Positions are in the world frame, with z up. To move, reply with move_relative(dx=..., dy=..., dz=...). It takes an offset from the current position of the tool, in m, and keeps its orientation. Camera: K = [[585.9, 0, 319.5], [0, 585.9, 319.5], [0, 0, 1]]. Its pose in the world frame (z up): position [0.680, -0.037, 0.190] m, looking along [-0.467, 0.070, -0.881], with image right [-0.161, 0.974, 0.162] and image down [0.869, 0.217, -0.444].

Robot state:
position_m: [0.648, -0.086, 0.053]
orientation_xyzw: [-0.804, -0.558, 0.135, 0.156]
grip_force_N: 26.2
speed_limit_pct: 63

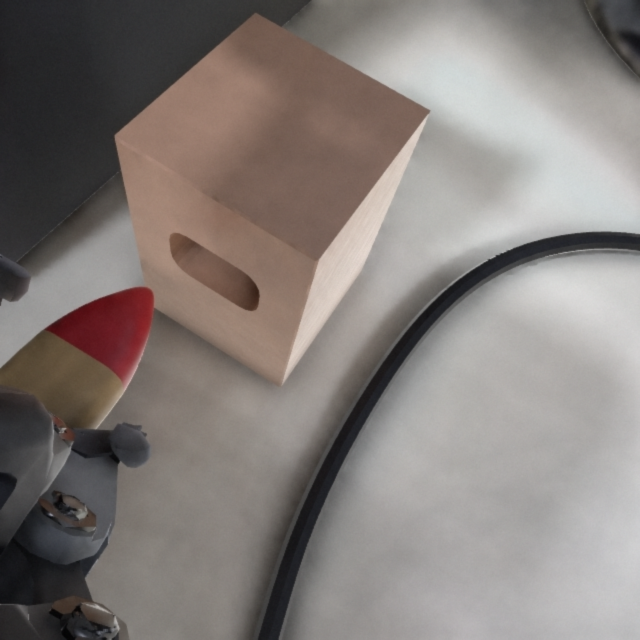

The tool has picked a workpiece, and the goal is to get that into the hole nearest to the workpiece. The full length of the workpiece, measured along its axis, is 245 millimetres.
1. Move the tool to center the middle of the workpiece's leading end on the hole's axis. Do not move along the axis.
move_relative(dx=0.003, dy=0.008, dz=-0.004)
